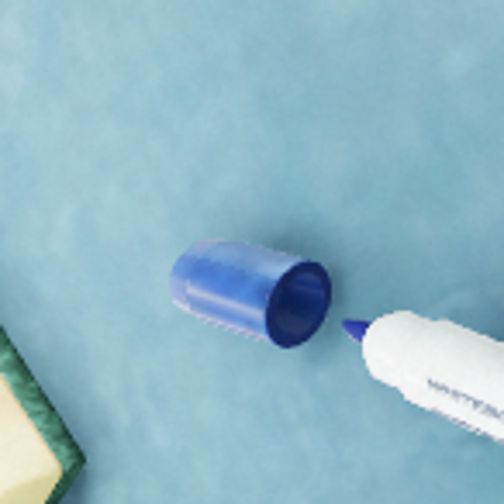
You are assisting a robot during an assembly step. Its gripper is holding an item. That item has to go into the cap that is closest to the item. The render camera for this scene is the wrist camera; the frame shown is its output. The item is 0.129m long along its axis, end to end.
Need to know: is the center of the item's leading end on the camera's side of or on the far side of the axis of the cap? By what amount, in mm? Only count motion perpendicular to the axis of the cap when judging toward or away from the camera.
7 mm to the camera's side
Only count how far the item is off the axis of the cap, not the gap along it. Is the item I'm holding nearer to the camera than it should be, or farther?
It's nearer than it should be.
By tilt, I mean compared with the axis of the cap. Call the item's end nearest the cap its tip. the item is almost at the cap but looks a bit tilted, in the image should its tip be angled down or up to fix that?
its tip should be angled down.
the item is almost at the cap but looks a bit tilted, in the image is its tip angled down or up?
its tip is angled up.
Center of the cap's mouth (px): x=301, y=304
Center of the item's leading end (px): x=345, y=323
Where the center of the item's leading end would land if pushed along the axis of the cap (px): x=276, y=303
